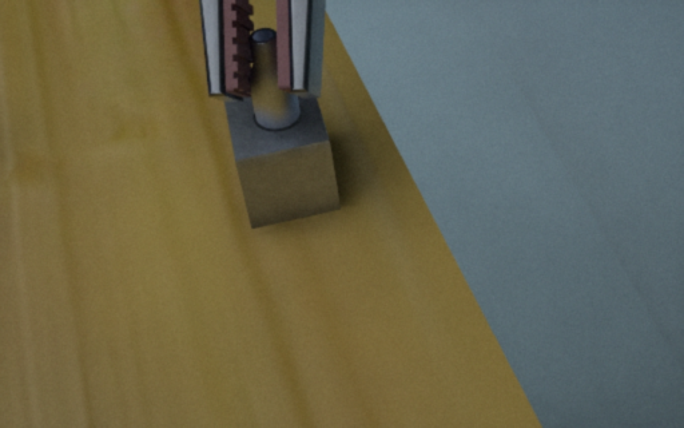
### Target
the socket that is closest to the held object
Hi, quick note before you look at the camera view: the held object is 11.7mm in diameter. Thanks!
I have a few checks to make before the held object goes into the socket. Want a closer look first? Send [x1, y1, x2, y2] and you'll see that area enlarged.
[200, 10, 360, 170]
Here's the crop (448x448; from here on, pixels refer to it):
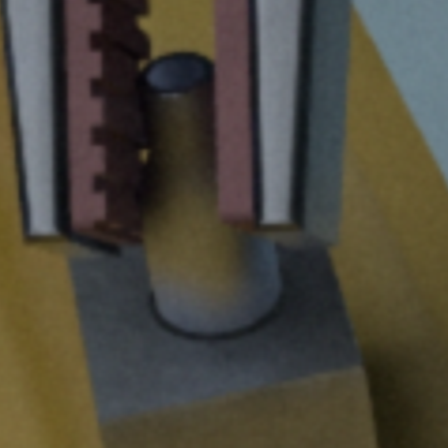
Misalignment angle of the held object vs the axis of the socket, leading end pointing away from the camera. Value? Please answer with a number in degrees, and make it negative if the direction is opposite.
-2
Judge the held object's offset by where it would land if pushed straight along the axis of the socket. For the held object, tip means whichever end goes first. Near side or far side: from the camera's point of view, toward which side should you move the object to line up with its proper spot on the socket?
Far side
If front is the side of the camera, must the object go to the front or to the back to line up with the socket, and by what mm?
To the back, 1.7 mm.
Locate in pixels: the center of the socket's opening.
(221, 293)
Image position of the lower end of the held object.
(219, 296)
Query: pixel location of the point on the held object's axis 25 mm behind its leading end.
(176, 73)
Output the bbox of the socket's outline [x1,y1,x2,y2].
[148, 248, 293, 341]
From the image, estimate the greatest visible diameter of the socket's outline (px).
146 px
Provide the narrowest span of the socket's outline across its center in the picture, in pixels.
90 px
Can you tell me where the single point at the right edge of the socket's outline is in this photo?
(292, 279)
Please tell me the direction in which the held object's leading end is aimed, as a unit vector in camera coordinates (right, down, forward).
[0.11, 0.73, 0.68]
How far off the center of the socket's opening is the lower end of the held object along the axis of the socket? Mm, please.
1.1 mm
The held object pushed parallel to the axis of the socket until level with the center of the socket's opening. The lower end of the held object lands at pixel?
(221, 305)
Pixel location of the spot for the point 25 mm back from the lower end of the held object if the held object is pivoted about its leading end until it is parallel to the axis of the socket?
(175, 78)
